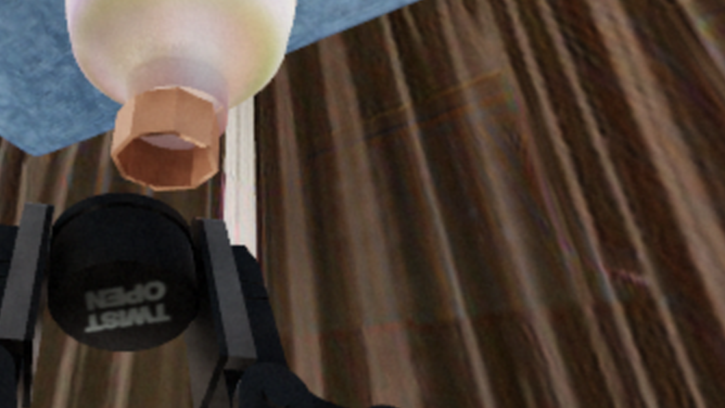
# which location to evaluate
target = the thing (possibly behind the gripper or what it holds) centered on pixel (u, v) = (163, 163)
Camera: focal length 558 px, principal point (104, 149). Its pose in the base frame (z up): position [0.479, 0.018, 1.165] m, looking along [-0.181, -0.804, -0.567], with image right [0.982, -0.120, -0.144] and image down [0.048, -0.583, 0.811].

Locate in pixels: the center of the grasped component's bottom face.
(120, 247)

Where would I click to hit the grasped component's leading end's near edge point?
(122, 192)

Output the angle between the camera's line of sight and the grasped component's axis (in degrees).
46°

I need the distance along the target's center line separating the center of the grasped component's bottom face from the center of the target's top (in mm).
25.2 mm

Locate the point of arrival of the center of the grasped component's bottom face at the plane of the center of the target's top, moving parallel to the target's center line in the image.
(133, 156)

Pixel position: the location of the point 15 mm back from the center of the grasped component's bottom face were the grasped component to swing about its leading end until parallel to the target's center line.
(111, 311)

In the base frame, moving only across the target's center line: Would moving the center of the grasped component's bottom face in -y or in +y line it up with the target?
-y

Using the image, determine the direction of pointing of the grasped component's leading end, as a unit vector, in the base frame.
[-0.15, -0.30, -0.94]

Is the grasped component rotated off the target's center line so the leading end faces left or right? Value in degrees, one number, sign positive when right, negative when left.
-7

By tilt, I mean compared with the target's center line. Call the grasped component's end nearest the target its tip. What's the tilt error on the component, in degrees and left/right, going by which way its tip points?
7° left

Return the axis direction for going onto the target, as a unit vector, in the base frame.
[0.00, 0.00, -1.00]

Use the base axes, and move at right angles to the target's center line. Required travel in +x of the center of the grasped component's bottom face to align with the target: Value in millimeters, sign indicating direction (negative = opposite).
7.6

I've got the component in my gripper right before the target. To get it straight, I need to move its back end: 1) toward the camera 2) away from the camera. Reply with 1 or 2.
2

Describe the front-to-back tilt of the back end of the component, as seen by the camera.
Leaning toward the camera
